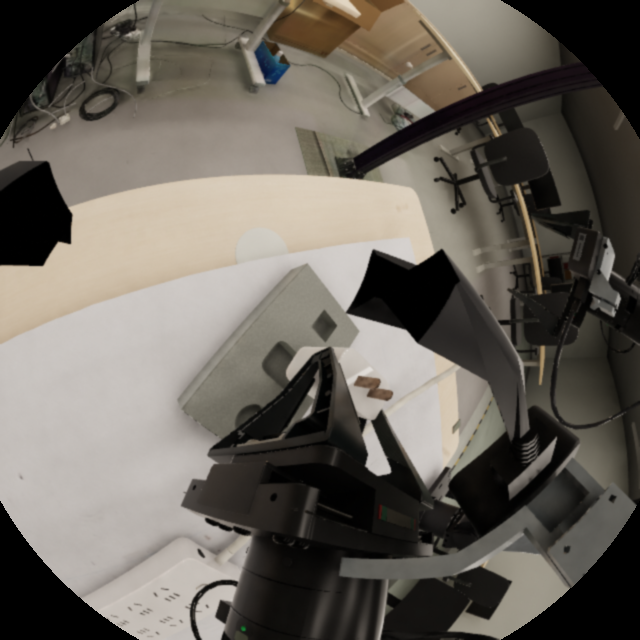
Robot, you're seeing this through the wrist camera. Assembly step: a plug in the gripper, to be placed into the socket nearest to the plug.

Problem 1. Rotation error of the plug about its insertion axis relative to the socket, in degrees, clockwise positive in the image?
-4.5

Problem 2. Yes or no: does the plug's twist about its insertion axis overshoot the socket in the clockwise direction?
No

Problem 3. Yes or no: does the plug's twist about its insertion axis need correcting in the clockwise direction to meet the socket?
Yes

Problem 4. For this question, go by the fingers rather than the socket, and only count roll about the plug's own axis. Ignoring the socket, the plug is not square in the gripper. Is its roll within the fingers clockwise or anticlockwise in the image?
Anticlockwise

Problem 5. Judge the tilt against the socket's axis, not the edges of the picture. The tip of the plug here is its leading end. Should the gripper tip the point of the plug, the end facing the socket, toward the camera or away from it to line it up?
Toward the camera

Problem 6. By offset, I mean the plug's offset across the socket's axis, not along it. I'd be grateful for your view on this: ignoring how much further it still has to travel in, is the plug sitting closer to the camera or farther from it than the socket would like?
farther
